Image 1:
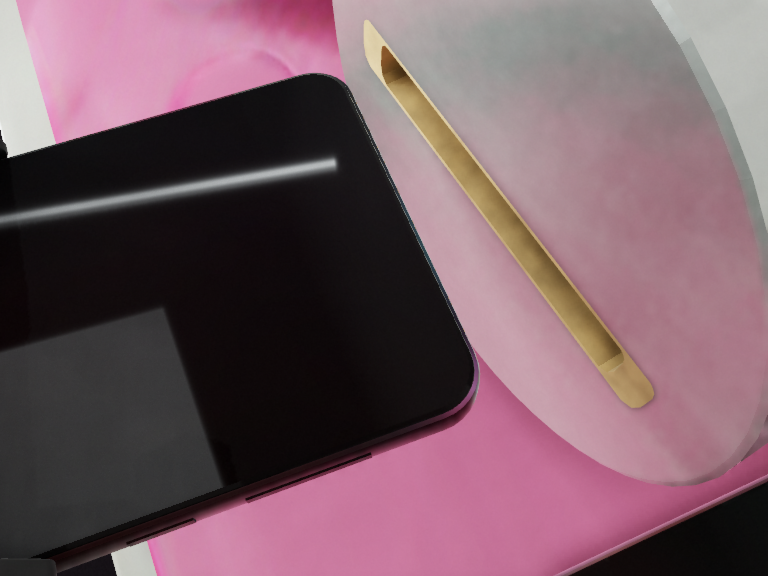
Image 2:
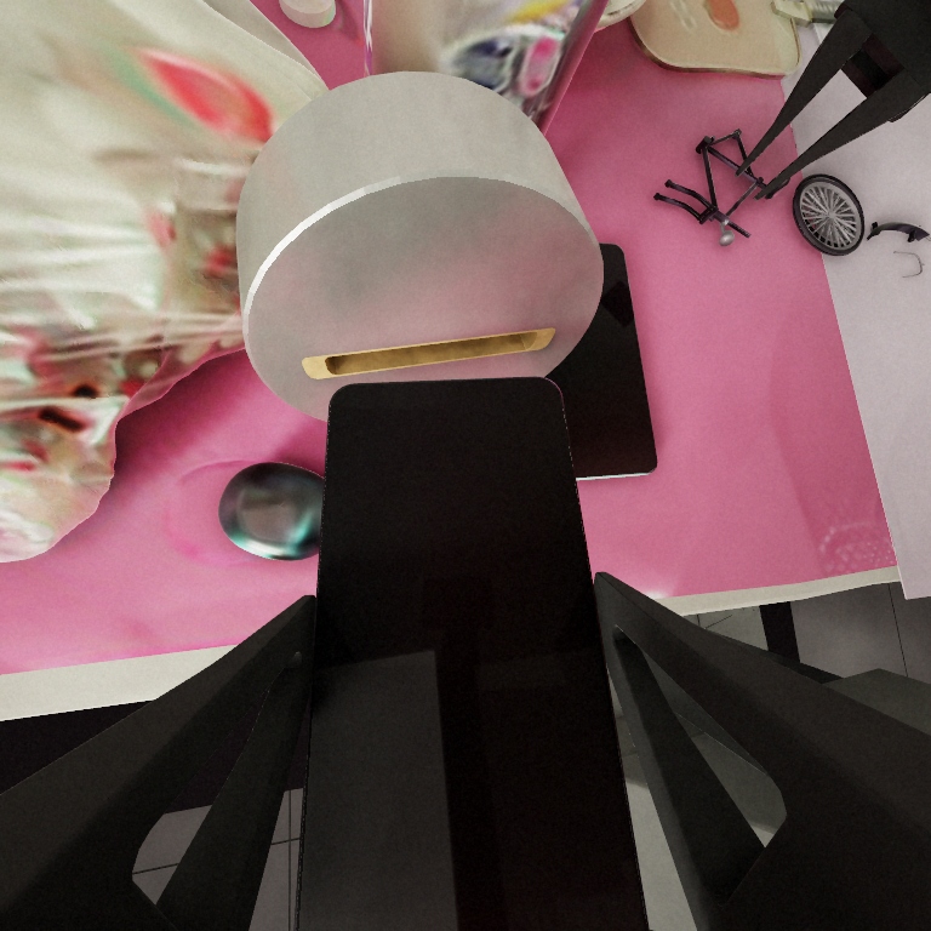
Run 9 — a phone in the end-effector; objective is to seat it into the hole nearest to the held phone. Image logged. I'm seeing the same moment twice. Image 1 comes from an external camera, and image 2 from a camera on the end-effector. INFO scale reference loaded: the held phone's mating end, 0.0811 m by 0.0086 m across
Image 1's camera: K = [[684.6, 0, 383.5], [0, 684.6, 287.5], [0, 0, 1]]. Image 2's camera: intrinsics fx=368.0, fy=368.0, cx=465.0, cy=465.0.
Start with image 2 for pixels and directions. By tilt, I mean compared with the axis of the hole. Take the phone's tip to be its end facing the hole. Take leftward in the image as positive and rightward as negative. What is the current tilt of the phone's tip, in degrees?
-11°
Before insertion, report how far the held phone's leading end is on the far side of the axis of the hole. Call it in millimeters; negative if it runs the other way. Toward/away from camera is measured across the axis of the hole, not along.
-7
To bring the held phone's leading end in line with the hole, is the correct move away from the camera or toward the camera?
away
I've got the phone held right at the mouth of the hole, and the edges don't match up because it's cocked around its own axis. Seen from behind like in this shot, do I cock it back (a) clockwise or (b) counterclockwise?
a
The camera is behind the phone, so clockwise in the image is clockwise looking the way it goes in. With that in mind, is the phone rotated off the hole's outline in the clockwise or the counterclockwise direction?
It's rotated off in the counterclockwise direction.
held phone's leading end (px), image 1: [408, 216]
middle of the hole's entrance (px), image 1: [486, 198]
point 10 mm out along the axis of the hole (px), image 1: [445, 219]
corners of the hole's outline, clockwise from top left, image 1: [381, 40], [627, 358], [607, 377], [380, 77]
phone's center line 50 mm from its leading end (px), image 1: [145, 299]
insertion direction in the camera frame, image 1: [0.86, -0.46, 0.23]
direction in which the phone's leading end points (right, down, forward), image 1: [0.94, -0.31, 0.13]
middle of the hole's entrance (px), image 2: [437, 352]
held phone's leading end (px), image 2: [447, 383]
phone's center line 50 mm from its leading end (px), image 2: [453, 521]
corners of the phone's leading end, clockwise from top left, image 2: [341, 381], [549, 373], [544, 385], [348, 392]
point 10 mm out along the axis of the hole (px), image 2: [443, 374]
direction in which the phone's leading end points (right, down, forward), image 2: [-0.06, -0.95, 0.32]
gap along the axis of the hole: 19 mm
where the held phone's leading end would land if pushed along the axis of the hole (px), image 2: [435, 341]
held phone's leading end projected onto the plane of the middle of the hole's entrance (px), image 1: [489, 174]
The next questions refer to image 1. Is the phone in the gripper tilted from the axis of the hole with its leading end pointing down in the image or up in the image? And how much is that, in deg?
down, 9 degrees
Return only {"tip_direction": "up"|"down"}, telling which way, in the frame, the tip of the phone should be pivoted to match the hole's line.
{"tip_direction": "up"}
